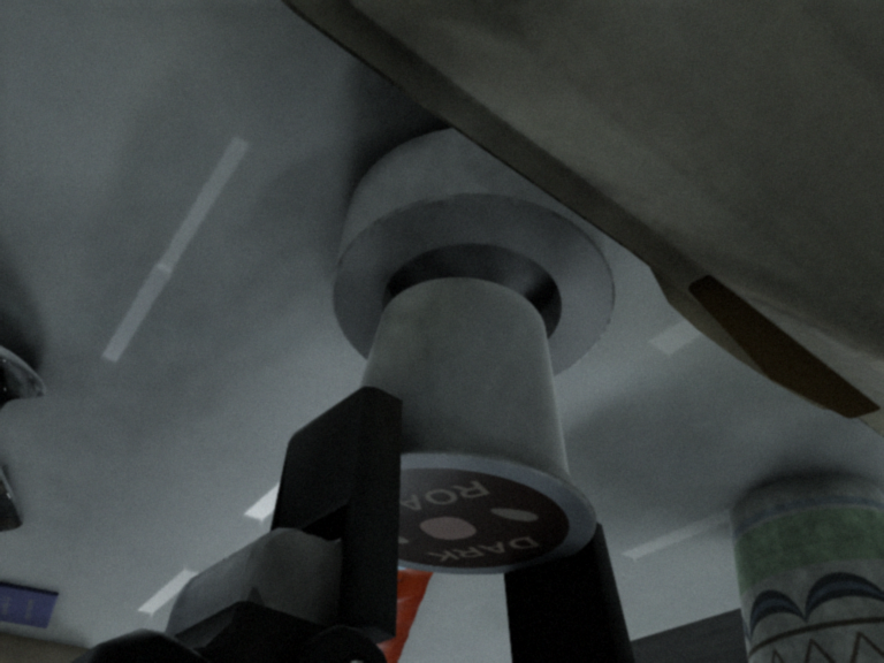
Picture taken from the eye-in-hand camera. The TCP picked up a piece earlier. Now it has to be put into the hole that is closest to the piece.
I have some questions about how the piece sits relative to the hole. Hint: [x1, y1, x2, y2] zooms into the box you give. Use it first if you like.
[230, 130, 690, 590]
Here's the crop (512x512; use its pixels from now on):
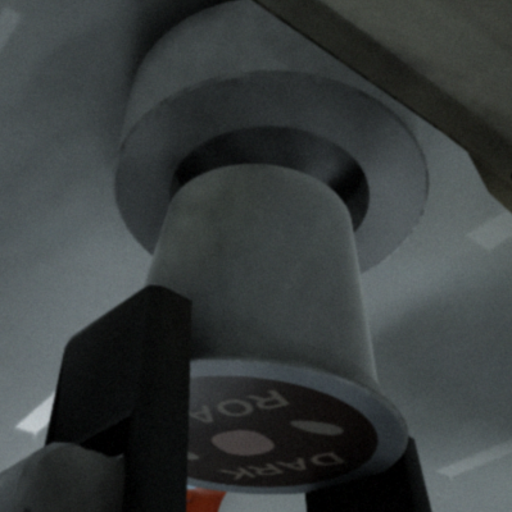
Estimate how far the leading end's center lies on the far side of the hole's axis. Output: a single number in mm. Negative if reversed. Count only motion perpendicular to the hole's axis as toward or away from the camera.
3.2
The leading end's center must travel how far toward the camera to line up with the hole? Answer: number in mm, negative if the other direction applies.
3.2
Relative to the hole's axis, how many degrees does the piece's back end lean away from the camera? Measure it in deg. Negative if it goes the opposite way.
2
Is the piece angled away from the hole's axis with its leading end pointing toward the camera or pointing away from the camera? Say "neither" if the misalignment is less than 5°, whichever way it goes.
neither
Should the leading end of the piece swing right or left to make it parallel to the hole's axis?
left
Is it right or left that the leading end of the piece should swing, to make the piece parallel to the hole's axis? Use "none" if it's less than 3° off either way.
none
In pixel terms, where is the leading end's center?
(258, 227)
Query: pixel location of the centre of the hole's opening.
(268, 202)
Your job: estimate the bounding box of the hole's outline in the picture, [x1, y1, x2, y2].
[170, 125, 369, 264]
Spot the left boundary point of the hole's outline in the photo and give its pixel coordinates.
(169, 200)
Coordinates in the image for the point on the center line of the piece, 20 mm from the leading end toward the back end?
(252, 311)
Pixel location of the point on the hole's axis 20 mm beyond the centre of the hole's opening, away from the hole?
(268, 281)
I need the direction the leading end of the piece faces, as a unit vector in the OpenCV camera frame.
[0.07, -0.76, 0.64]
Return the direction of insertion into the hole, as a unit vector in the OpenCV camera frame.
[0.04, -0.74, 0.67]
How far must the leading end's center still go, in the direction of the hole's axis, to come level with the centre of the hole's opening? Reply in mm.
4.0 mm
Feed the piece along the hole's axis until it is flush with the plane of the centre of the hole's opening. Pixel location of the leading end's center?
(258, 213)
